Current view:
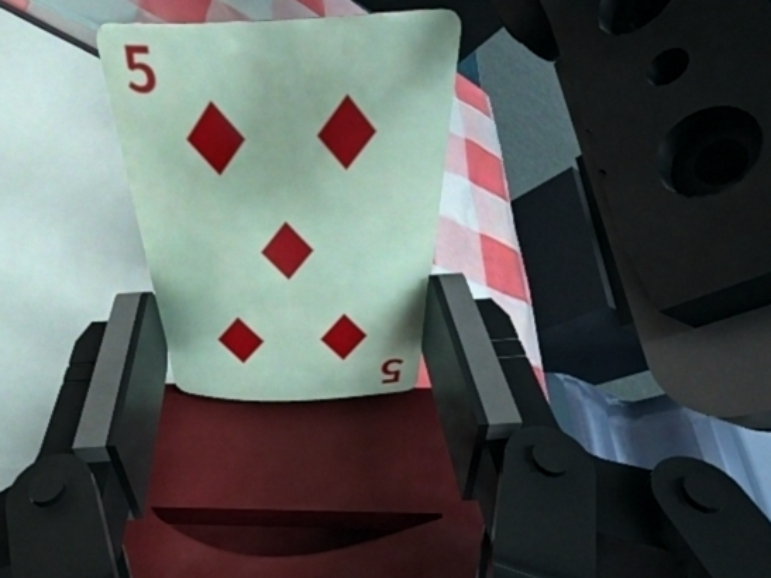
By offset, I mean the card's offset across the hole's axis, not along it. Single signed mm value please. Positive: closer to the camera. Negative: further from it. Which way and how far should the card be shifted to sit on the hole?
28.7

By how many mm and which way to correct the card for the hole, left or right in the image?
0.9 mm left

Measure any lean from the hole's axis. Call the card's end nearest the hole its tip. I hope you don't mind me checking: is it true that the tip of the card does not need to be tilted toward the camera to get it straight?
Yes

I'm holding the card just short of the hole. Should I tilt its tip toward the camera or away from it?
Away from the camera.

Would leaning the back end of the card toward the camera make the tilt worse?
No
